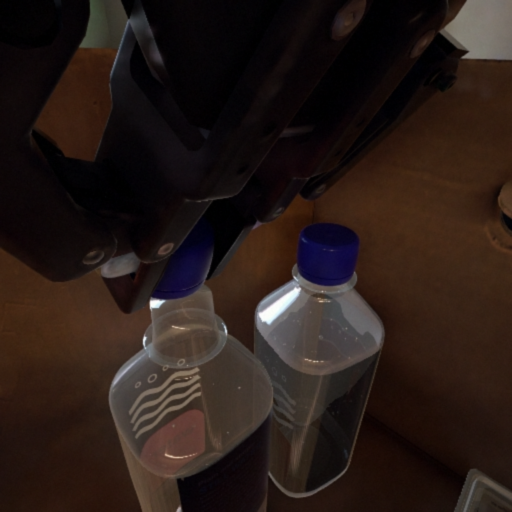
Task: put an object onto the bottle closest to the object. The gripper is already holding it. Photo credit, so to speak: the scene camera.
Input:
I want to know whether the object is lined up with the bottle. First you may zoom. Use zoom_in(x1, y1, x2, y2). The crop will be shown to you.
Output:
zoom_in(80, 190, 230, 340)
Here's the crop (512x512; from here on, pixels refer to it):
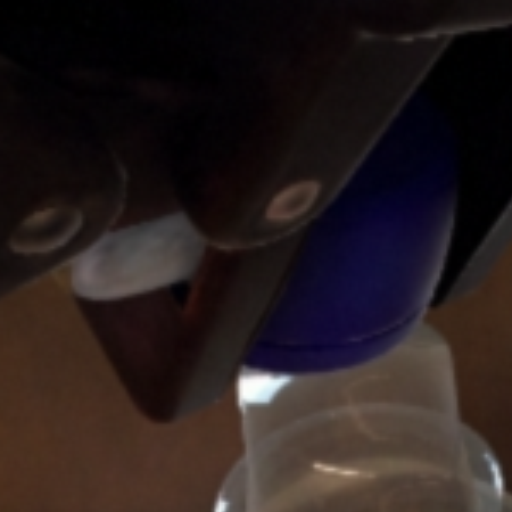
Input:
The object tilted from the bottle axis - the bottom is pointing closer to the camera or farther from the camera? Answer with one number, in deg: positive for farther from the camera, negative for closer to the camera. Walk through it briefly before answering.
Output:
If it were straight, the object would be seen about 58° from end-on
It's seen about 49° from end-on
Its rear end leans 58 - 49 = 9° closer to the camera, so its bottom points farther from the camera
Final answer: 9
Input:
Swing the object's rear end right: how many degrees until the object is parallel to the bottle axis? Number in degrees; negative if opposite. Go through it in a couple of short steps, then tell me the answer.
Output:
Bottom at (296, 284)
10 mm back along its center line: (304, 212)
If it were straight, that would be at (285, 204)
The difference has a component of 18.0 px right
At about 9.93 px/mm, that's 18.0 / 9.93 = 1.8 mm
Its rear end leans asin(1.8 / 10) = 10° that way, so its bottom points left
Final answer: -10
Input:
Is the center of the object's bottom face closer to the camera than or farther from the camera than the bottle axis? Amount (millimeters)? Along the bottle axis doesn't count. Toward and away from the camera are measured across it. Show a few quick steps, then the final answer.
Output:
Bottom at (296, 284), bottle at (347, 368)
Gap along the axis ≈ 8.7 mm
Pushed straight on, it lands at (305, 349)
Its miss has a component of 24.3 px farther from the camera
Scale that way ≈ 5.29 px/mm
Offset = 24.3 / 5.29 = 4.6 mm
Final answer: 4.6 mm farther
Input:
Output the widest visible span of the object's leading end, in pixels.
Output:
273
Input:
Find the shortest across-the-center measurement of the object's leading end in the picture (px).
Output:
175
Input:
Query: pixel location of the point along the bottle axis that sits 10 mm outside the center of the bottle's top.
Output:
(338, 292)
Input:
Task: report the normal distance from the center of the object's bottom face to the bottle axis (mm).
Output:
6.2
